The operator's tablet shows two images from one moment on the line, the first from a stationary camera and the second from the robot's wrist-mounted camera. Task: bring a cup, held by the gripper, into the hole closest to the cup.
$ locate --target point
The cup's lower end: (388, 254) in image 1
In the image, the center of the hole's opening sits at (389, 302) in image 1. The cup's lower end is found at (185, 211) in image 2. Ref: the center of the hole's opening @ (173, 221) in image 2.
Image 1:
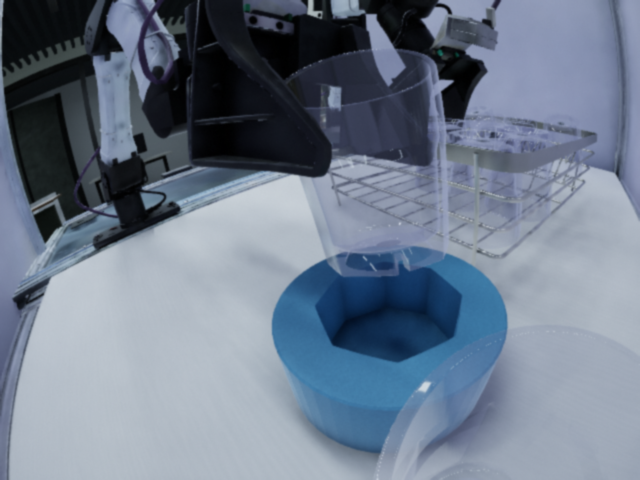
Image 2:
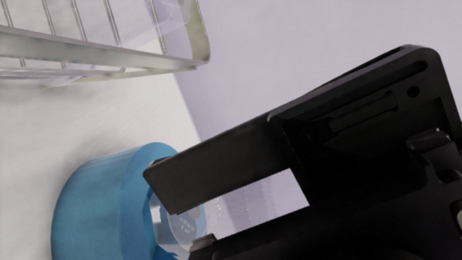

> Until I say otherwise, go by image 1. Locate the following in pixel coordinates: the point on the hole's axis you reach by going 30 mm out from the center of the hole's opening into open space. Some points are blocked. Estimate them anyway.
(389, 251)
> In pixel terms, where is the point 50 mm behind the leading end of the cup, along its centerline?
(372, 158)
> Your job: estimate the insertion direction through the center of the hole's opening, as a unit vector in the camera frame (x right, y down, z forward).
[0.14, 0.88, 0.45]
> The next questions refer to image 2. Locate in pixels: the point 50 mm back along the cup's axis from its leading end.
(245, 201)
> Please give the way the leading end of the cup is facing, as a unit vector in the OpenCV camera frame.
[-0.81, 0.26, 0.52]
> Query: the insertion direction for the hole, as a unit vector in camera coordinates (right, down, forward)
[-0.93, 0.24, 0.28]
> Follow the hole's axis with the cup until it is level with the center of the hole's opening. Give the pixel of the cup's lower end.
(161, 215)
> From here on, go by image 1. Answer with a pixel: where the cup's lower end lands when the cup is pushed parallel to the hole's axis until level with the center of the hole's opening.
(389, 283)
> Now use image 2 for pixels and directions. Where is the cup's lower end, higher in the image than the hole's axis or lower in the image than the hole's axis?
higher
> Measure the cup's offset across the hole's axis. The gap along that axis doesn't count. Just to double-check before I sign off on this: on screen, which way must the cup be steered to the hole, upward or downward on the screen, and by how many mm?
Downward, 5.4 mm
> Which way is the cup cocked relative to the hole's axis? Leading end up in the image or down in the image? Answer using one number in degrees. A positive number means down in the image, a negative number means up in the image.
-1
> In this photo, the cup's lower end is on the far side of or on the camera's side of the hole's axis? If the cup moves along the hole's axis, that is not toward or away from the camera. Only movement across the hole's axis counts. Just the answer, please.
camera's side
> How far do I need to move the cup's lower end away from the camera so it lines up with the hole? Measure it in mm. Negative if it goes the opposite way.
+15.2
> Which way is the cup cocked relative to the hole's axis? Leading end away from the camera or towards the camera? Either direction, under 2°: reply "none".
away
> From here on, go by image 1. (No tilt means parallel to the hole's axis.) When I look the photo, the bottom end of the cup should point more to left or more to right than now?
left
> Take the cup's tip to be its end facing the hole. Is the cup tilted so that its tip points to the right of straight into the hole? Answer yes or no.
yes
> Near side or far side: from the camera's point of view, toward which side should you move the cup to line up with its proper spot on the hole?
Near side
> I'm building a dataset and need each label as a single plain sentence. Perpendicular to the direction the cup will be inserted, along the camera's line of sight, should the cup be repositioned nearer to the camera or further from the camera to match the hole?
It should be repositioned nearer to the camera.
